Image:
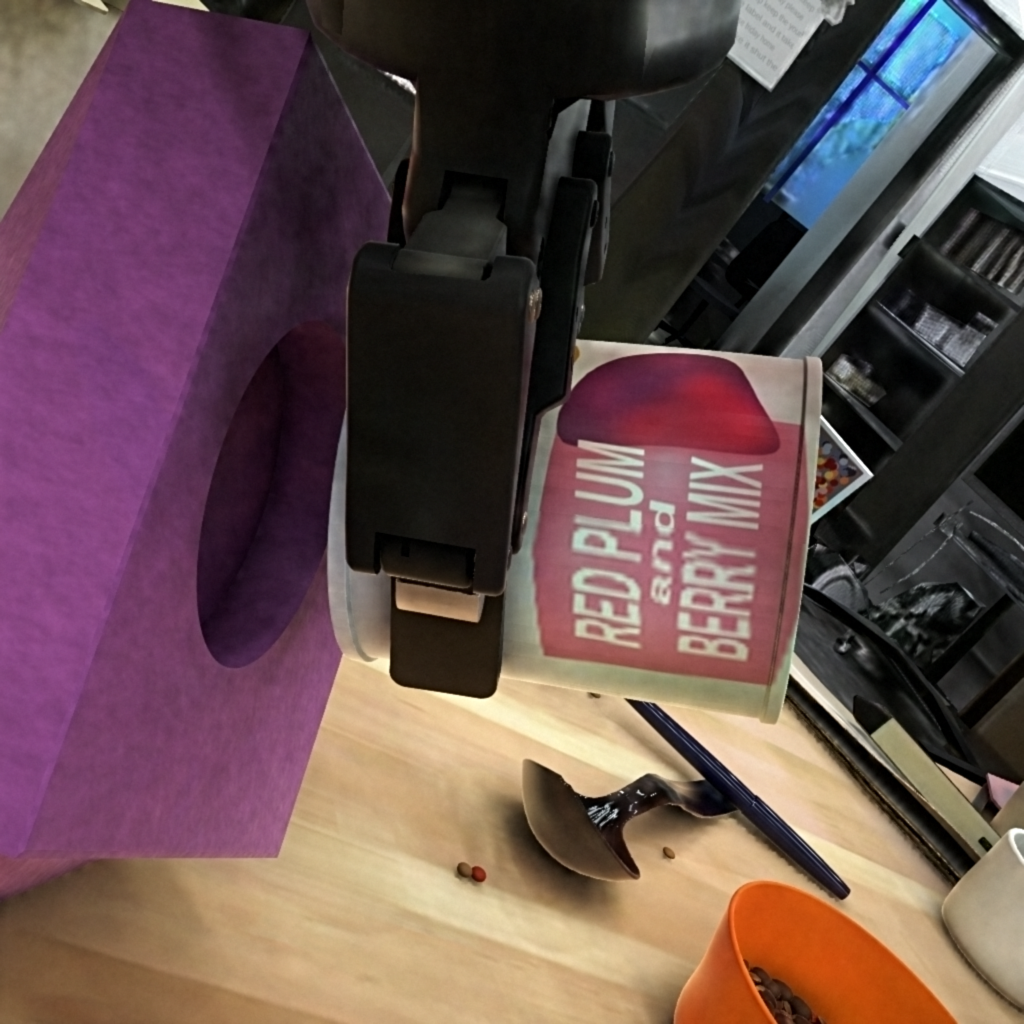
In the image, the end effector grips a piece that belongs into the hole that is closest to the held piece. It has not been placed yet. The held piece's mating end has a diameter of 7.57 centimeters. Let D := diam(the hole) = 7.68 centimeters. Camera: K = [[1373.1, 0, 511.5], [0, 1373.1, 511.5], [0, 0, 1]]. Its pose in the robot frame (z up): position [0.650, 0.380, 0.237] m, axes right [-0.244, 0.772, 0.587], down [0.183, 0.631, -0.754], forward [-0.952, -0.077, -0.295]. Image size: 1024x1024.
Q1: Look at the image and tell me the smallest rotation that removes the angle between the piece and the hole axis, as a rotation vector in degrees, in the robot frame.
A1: [-7, 2, -4]
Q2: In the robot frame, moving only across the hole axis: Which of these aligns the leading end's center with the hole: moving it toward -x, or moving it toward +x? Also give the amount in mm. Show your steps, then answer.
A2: Move toward the bottom of the picture ≈ 6.6 mm, along [0.26, 0.42, -0.87]
Move further from the camera ≈ -10.2 mm, along [-0.97, 0.11, -0.23]
x: 6.6 × 0.26 + -10.2 × -0.97 = 11.6 mm
So: 11.6 mm +x
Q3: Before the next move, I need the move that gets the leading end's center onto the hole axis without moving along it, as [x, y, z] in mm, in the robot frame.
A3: [11.6, 1.6, -3.4]
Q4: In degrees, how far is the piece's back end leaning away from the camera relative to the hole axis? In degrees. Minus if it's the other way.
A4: 3
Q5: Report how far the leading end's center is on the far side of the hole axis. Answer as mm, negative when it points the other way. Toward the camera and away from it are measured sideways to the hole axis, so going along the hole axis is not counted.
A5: 10.2
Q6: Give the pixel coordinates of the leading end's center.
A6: (376, 488)
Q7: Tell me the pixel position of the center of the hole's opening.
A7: (282, 495)
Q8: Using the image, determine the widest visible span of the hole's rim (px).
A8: 359
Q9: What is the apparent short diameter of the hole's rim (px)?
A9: 129
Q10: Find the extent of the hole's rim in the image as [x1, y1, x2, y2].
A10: [196, 320, 352, 667]
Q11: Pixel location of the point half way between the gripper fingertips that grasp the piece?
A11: (479, 598)
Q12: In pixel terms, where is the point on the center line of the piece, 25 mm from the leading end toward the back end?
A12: (487, 502)
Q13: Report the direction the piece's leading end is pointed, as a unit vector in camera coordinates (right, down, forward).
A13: [-0.98, -0.12, 0.15]
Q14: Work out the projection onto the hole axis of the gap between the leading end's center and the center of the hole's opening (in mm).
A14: 16.9
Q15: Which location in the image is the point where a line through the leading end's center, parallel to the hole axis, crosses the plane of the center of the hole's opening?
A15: (306, 470)
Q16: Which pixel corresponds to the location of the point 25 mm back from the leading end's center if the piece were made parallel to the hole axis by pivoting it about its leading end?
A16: (484, 516)
